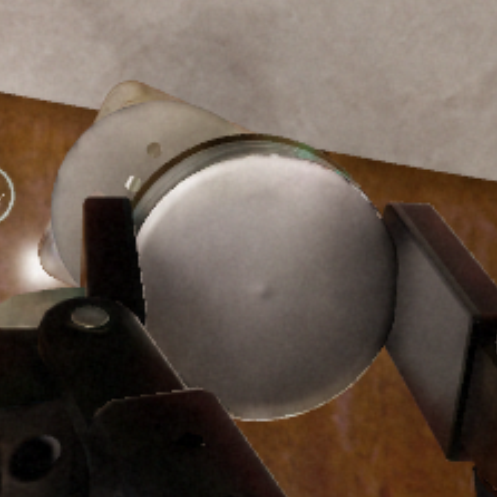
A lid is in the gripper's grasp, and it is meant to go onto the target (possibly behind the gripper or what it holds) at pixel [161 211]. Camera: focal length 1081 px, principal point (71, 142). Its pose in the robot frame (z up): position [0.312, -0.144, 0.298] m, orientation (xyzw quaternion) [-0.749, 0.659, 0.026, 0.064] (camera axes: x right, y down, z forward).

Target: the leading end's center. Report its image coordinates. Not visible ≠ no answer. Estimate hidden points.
(247, 267)
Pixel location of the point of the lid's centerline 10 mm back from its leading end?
(259, 285)
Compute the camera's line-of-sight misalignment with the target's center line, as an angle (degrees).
2
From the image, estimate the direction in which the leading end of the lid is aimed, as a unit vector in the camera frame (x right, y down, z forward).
[-0.02, -0.17, 0.99]
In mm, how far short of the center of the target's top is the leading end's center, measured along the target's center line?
Unclear when looking along the axis: about 13 to 33 mm. A look from the side would settle it.
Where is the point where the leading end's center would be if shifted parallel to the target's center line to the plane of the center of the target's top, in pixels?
(243, 261)
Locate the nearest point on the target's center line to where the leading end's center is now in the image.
(156, 212)
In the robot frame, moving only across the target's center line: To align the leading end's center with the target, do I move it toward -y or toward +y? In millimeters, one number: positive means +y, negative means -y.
15.5
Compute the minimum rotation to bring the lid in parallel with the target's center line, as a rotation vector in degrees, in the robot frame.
[-10, 12, 0]
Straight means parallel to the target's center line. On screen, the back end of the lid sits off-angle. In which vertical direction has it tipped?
Down
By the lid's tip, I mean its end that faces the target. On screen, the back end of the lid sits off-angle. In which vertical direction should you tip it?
Up
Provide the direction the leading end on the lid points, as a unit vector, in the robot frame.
[0.21, 0.17, -0.96]
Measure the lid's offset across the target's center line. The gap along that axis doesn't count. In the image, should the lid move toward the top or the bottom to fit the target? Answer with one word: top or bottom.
top
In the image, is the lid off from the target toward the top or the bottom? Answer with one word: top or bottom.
bottom
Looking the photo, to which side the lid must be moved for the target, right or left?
Left
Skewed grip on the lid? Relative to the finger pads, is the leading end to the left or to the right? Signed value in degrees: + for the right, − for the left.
0
